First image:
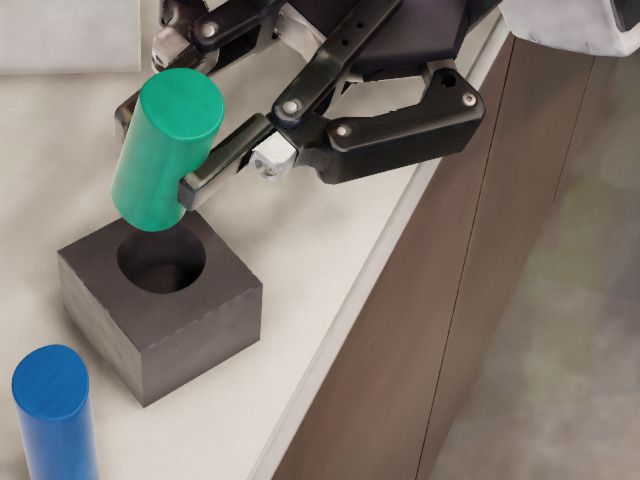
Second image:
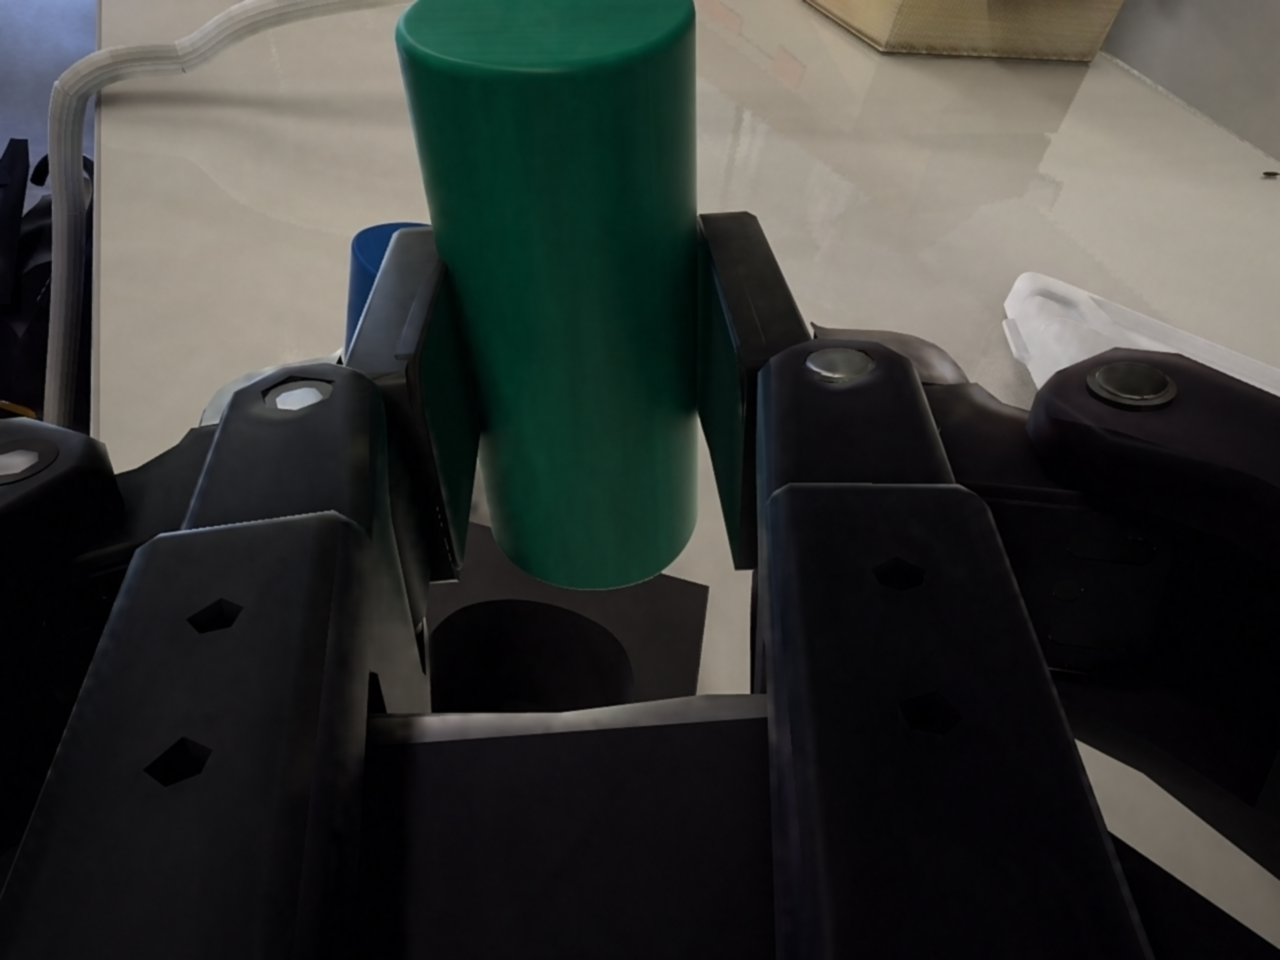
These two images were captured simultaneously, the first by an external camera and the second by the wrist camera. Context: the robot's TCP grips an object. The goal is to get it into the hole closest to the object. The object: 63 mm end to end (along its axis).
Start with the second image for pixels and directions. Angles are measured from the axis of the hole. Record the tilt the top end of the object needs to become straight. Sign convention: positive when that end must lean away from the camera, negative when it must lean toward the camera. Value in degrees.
4°
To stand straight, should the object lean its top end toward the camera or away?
away
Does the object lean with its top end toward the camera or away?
toward
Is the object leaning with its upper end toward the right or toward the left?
Its upper end is leaning toward the left.
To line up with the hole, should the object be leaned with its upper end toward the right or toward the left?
Its upper end should be leaned toward the right.
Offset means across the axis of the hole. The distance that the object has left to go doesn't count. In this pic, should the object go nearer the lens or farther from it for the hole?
Nearer
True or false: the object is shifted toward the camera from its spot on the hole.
False
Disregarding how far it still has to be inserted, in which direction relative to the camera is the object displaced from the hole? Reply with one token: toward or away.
away
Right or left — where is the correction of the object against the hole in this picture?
Left
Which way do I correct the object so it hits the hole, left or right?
left
